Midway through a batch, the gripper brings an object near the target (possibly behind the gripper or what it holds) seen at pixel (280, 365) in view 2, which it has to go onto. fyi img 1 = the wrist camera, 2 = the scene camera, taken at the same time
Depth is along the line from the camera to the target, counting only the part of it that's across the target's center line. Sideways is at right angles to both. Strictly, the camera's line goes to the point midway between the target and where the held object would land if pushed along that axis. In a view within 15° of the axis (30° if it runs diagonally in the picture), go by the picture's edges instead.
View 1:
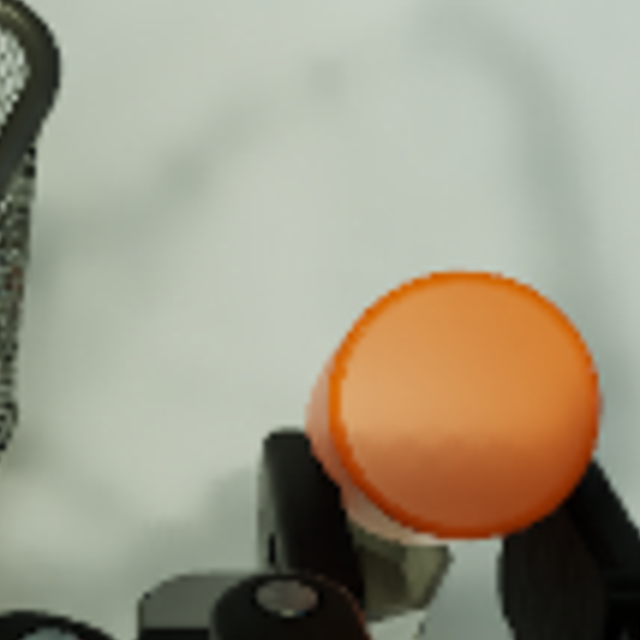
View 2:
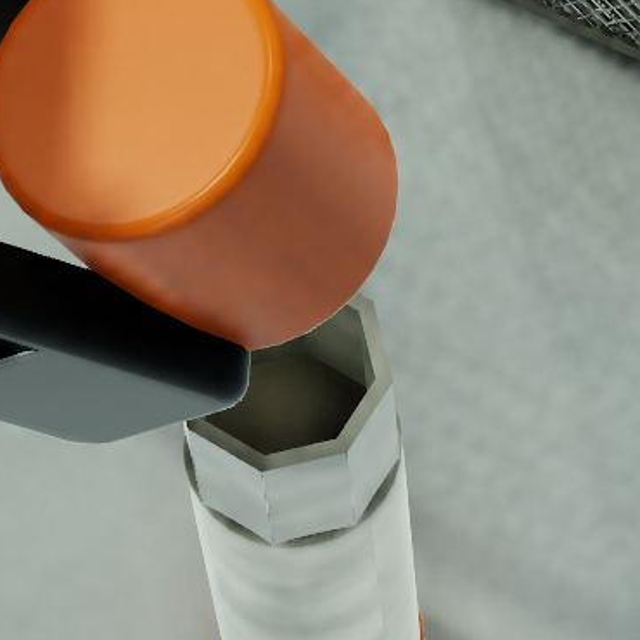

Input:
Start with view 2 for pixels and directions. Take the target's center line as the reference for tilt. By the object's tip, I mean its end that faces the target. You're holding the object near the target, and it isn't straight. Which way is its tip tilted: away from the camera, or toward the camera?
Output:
toward

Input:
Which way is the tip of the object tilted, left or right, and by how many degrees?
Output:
Right, 19 degrees
